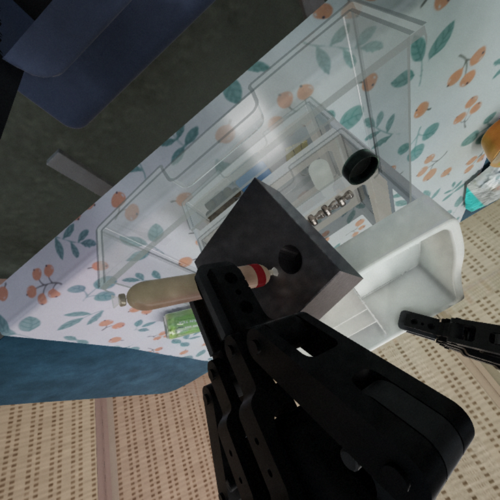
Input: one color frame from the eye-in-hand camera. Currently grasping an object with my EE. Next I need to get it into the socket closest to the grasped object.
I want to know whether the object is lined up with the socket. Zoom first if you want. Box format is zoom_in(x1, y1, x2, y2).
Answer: zoom_in(230, 220, 330, 320)
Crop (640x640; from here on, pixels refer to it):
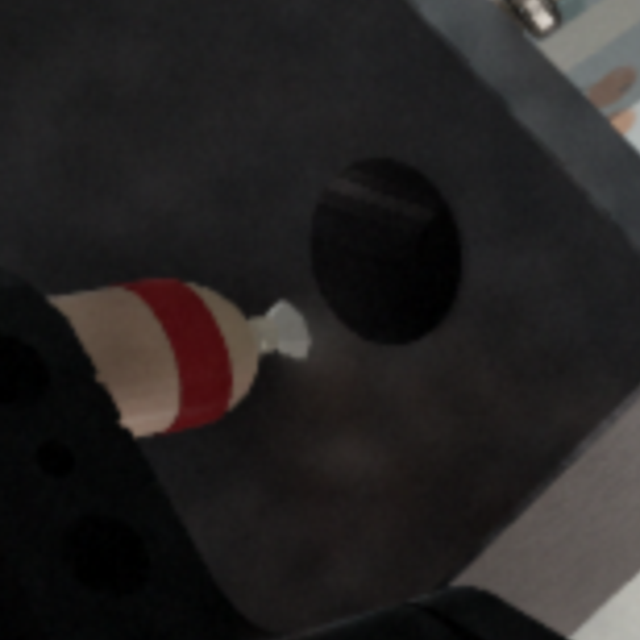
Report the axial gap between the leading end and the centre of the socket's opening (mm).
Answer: 1.0
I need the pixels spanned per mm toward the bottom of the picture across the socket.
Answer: 10.5
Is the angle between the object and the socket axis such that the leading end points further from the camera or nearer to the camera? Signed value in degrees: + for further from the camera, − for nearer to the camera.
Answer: -9
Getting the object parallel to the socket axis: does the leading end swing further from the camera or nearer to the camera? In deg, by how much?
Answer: 9 deg further
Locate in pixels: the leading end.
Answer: (290, 329)
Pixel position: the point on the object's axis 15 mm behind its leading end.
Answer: (166, 351)
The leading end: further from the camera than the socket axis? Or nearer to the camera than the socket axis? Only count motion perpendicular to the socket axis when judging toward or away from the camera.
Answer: Further
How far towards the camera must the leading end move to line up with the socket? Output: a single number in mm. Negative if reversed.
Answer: +7.5
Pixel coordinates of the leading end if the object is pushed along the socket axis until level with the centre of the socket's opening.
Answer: (297, 330)
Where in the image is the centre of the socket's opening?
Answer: (382, 249)
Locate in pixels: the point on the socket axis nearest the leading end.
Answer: (376, 248)
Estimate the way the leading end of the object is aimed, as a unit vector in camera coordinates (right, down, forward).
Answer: [0.82, -0.09, 0.56]
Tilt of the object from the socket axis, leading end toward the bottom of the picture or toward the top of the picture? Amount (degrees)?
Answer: 19 deg up
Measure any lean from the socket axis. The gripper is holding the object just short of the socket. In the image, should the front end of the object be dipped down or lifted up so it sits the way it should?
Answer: down
